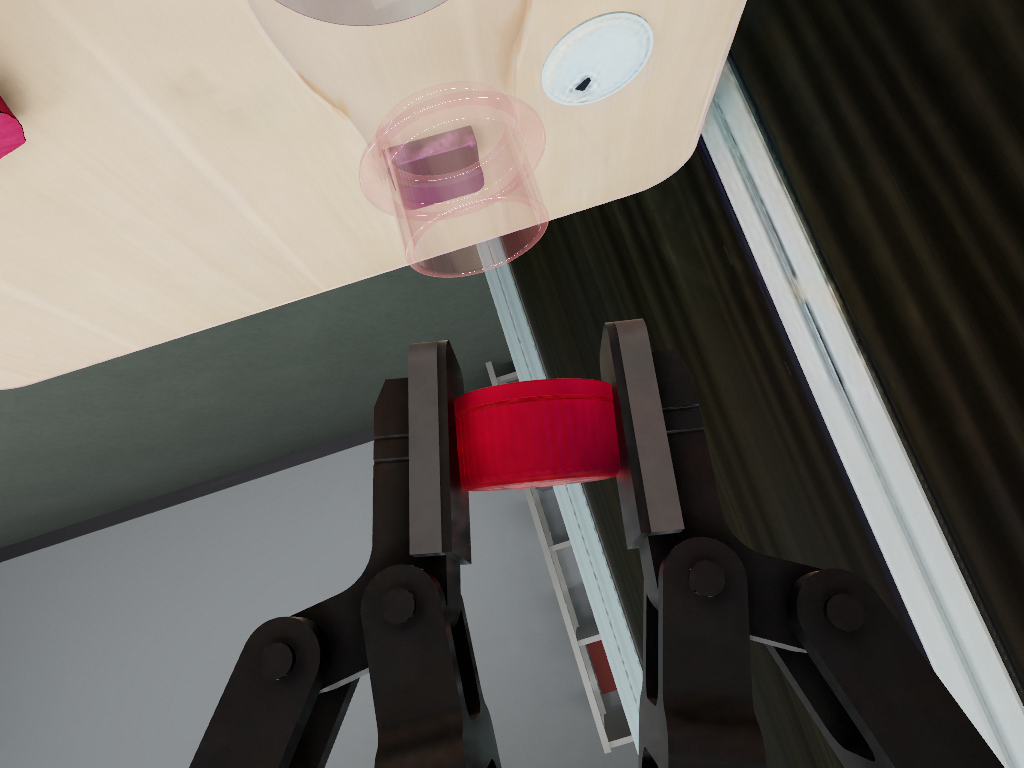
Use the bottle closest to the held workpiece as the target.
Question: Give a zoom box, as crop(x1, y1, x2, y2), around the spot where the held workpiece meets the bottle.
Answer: crop(270, 120, 730, 580)
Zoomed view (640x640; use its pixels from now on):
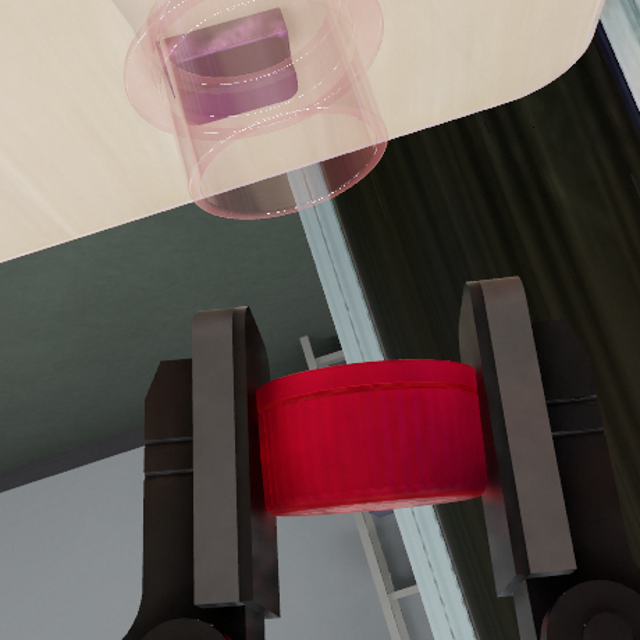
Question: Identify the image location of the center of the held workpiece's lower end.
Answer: [365, 383]
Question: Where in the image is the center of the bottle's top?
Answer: [290, 169]
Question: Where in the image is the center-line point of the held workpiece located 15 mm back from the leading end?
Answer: [376, 497]
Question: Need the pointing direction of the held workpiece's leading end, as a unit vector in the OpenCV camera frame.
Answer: [-0.09, -0.98, 0.20]
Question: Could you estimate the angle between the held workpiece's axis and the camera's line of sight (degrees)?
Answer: 80°
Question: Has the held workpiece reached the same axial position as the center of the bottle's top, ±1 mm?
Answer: No
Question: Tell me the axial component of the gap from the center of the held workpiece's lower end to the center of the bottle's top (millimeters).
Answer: 24 mm
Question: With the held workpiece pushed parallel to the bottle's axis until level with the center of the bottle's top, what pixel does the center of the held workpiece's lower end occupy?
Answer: [314, 224]
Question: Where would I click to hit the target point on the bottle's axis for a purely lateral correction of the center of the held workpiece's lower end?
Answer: [348, 352]
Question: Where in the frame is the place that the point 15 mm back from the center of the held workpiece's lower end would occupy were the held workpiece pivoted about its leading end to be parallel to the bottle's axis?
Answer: [400, 492]
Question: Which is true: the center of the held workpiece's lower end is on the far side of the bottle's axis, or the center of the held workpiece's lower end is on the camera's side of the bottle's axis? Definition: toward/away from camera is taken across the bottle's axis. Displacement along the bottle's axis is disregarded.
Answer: Far side
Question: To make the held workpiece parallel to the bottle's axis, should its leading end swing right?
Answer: No
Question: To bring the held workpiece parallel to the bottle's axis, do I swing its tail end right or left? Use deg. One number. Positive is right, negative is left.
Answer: +12
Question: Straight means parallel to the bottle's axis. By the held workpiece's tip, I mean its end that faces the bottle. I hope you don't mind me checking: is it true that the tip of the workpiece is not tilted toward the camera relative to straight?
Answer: No
